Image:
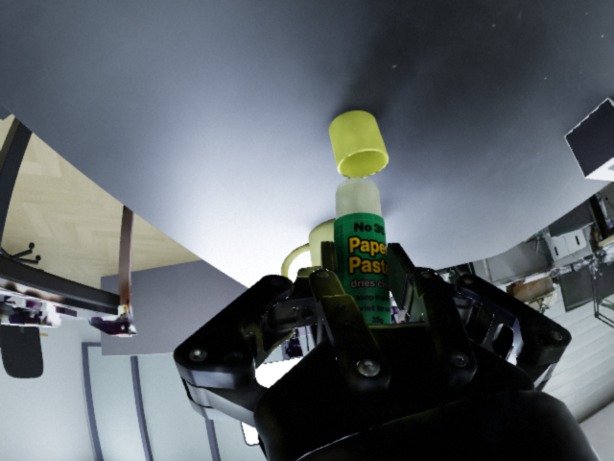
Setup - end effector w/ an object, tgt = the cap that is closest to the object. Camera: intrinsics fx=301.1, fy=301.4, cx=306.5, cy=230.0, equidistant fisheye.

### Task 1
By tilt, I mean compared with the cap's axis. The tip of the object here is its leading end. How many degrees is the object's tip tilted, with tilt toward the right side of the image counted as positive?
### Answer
8°
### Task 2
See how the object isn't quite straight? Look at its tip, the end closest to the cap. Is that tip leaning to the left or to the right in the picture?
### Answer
Right
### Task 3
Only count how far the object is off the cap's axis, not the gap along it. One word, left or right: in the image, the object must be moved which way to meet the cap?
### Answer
right
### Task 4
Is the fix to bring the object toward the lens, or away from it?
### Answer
Toward the lens, 17 mm.
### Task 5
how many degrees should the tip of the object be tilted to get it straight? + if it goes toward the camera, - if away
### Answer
+5°
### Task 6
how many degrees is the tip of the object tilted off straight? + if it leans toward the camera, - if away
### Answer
-5°
